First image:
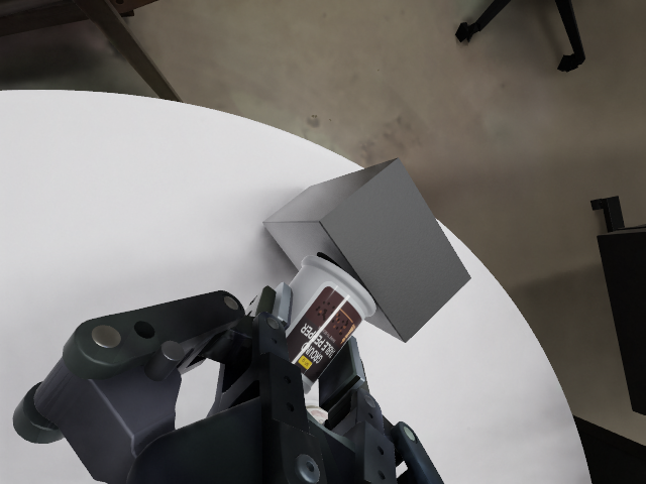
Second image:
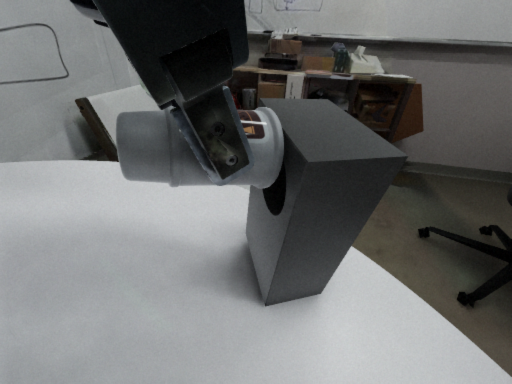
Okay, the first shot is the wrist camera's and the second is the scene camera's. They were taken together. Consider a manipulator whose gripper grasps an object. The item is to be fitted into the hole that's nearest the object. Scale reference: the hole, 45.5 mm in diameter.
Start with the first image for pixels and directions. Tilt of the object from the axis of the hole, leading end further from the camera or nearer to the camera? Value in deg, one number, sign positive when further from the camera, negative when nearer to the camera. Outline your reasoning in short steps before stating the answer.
If it were straight, the object would be seen about 78° from end-on
It's seen about 75° from end-on
Its rear end leans 78 - 75 = 3° nearer to the camera, so its leading end points further from the camera
Final answer: 3
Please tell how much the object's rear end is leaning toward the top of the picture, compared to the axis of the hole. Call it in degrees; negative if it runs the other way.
-11
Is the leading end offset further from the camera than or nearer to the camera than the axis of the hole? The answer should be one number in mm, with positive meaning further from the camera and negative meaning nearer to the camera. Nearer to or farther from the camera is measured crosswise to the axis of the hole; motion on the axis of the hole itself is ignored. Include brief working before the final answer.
The first image: leading end at [340, 283], hole at [343, 283]
The second image: leading end at [263, 149], hole at [271, 177]
Let g be the gap along the axis, d the offset away from the first image's camera, and s the offset downward in the first image
s ≈ -1.3 mm
In the first image it looks 1.0 mm out along the axis: 0.98 g + 0.21 d = 1.0
In the second image it looks -16.8 mm across the axis (down is positive): 0.96 d + 0.28 s = -16.8
Solving: g = 4.7 mm, d = -17.1 mm
Final answer: -17.1
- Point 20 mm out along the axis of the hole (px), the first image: [316, 307]
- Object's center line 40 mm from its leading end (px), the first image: [290, 348]
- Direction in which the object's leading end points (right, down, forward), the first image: [0.61, -0.73, 0.32]
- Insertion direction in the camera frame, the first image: [0.75, -0.61, 0.24]
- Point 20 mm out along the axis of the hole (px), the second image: [238, 180]
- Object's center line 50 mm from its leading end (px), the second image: [170, 149]
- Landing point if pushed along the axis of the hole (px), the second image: [271, 148]
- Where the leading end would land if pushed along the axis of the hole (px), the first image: [347, 277]
